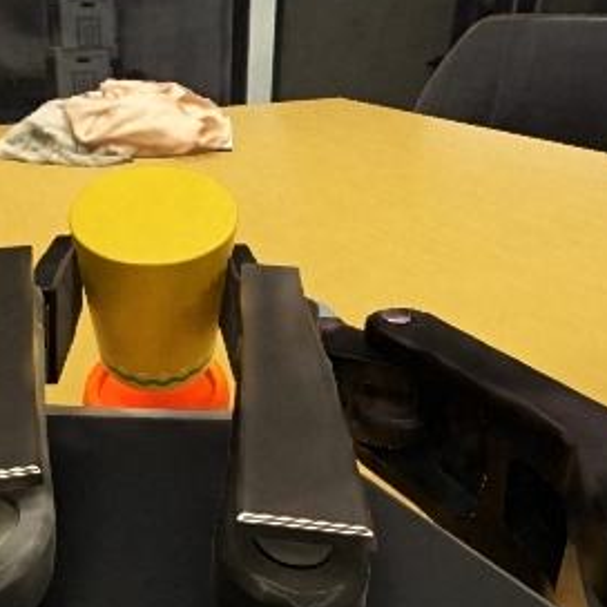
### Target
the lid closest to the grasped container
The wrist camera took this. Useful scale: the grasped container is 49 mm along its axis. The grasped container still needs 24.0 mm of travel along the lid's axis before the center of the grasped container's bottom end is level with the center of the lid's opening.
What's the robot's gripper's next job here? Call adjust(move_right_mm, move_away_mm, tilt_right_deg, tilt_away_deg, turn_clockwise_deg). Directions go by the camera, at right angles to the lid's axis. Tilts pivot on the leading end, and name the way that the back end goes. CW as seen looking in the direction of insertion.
adjust(-0.4, 13.2, 0, 14, 0)
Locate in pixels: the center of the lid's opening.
(156, 382)
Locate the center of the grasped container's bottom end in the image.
(157, 343)
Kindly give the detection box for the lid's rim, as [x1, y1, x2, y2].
[99, 347, 214, 425]
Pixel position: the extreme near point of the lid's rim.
(157, 425)
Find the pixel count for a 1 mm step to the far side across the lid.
2.0
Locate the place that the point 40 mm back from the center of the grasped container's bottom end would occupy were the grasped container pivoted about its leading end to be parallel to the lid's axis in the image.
(155, 218)
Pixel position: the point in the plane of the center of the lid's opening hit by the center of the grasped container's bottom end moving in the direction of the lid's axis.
(158, 409)
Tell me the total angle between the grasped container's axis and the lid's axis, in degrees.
14°
